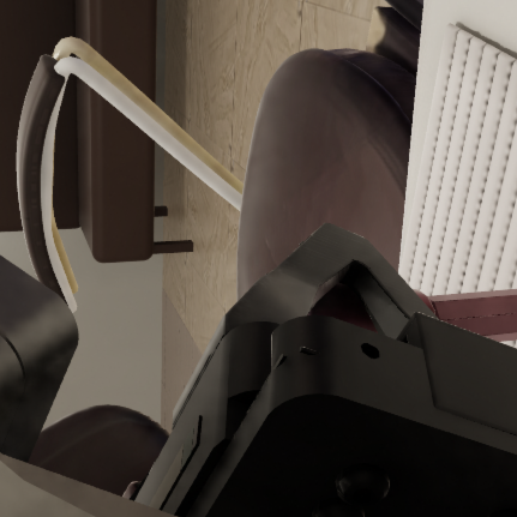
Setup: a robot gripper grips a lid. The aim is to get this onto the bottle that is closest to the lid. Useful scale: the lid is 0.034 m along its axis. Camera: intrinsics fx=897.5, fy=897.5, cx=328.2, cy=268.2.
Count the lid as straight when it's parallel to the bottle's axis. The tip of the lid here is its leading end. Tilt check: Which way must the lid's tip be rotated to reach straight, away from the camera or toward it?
The tip must be rotated 12° toward the camera.
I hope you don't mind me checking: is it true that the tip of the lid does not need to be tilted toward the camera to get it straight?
No
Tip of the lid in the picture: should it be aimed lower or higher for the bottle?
higher
